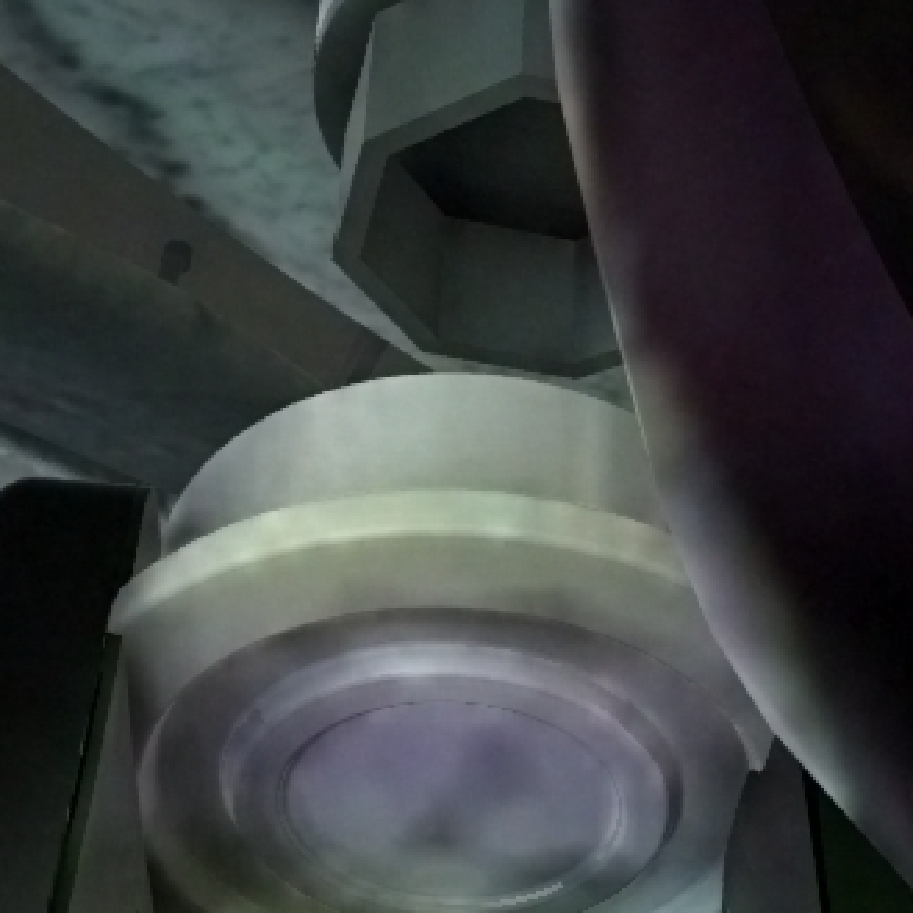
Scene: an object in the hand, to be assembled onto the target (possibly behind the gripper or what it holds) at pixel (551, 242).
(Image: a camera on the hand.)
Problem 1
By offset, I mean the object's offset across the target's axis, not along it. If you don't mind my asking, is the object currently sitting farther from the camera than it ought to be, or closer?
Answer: farther
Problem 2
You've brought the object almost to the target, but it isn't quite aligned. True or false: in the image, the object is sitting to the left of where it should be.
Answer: True
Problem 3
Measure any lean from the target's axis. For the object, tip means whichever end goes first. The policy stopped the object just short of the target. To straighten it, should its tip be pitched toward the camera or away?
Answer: Its tip should be pitched toward the camera.
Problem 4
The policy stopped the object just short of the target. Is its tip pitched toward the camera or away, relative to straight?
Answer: Its tip is pitched away from the camera.
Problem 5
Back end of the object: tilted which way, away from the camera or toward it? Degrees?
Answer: Toward the camera, 13°
